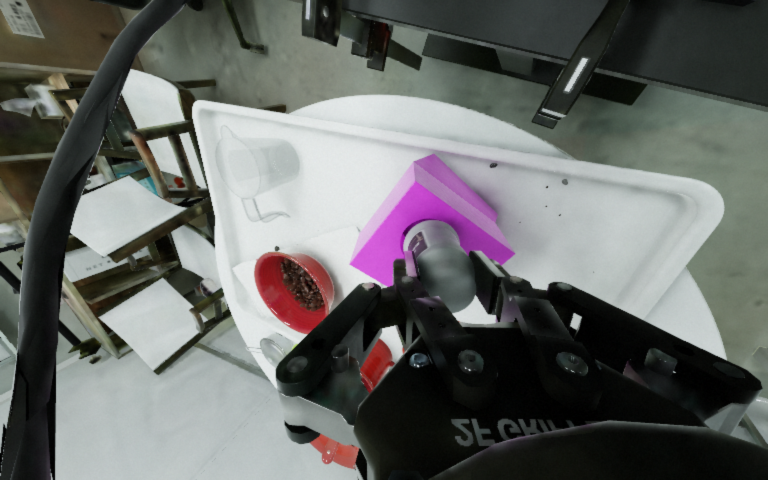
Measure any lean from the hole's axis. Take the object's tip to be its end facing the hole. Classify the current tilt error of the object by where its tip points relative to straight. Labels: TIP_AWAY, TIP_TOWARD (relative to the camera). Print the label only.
TIP_AWAY
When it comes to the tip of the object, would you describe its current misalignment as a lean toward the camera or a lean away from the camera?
Away
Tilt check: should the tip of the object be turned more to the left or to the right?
right
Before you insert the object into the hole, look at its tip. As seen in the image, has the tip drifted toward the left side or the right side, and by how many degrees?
The left side, 5 degrees
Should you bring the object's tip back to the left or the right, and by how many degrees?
The right, 5°
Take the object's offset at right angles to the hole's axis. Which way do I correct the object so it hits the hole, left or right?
left
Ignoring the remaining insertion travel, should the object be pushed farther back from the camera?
Yes.
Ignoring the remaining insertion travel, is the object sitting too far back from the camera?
No.
